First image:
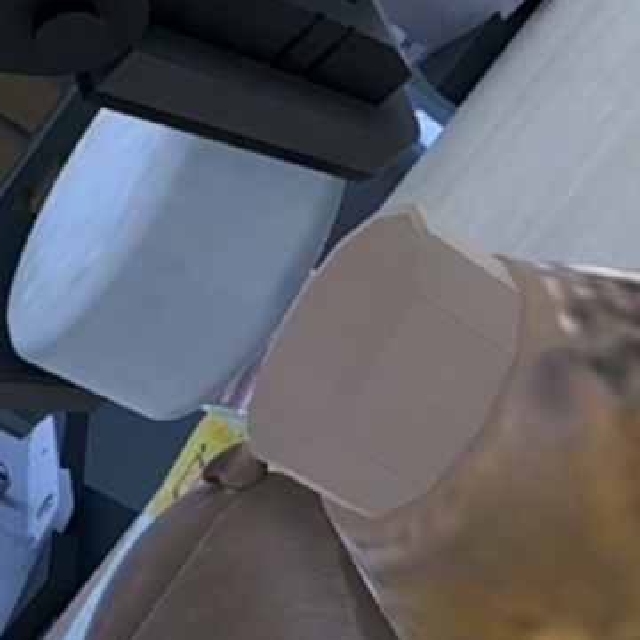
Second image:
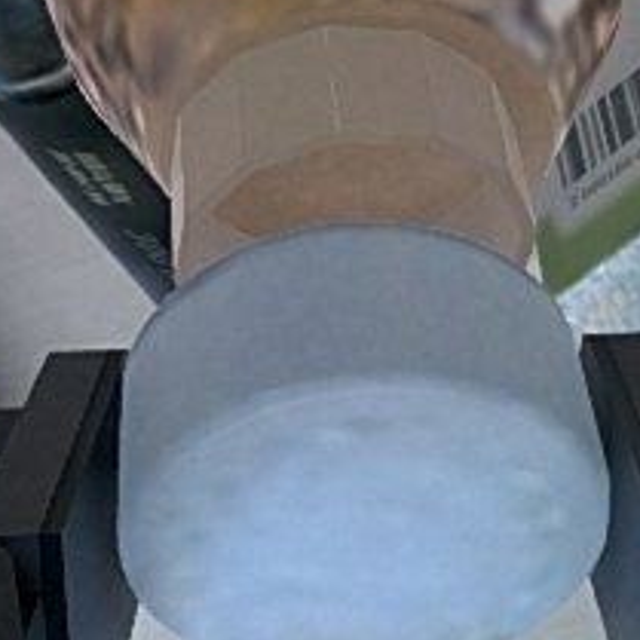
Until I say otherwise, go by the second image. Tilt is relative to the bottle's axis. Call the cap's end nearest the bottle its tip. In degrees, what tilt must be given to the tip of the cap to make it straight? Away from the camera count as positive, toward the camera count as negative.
-5°
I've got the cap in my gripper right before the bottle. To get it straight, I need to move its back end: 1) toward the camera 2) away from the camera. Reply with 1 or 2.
2
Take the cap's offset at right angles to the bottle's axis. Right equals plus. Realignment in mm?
1.8 mm
